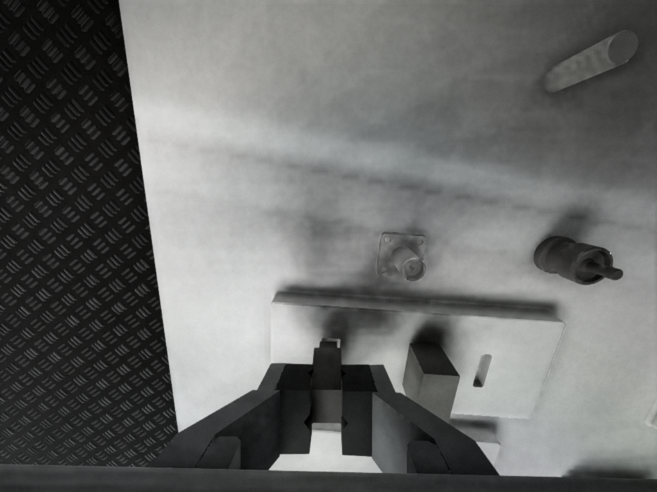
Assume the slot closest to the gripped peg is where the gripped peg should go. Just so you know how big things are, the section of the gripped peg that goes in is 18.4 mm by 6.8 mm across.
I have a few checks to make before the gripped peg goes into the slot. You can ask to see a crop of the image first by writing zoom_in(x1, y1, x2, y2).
zoom_in(240, 290, 410, 460)
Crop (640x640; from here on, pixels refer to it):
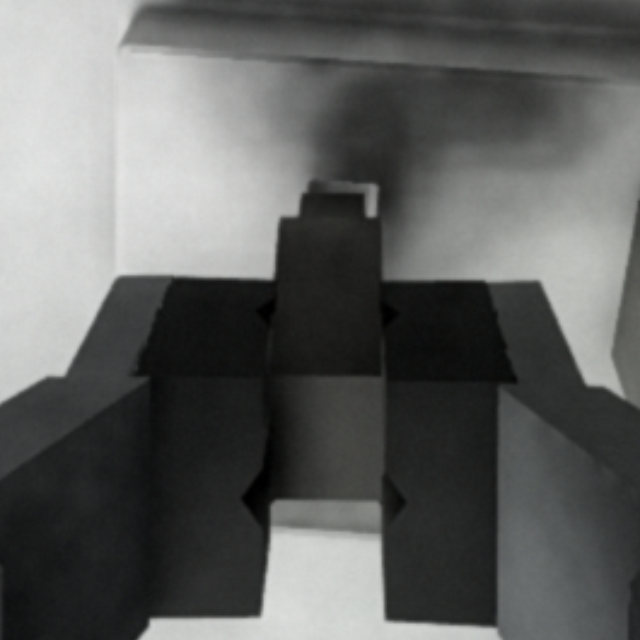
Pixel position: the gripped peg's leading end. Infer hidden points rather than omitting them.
[333, 278]
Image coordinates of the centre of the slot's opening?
[337, 257]
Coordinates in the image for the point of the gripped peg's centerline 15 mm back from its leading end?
[329, 359]
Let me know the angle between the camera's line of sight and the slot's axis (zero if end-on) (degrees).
40.9
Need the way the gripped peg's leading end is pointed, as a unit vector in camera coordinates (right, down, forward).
[0.02, 0.02, 1.00]
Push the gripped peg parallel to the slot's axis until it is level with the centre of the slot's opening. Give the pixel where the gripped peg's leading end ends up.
[333, 255]
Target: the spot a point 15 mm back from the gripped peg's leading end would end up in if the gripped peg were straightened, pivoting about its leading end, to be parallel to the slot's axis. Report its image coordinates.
[329, 402]
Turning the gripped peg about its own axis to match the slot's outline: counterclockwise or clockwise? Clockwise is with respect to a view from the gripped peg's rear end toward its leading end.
Clockwise
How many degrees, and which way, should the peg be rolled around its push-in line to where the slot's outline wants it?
4.3° clockwise.
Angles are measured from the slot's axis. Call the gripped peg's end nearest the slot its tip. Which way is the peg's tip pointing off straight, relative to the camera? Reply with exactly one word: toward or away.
away
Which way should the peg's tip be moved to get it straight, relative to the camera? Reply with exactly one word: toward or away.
toward
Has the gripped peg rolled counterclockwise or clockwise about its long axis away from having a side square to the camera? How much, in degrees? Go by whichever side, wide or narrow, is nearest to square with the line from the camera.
3.1° counterclockwise
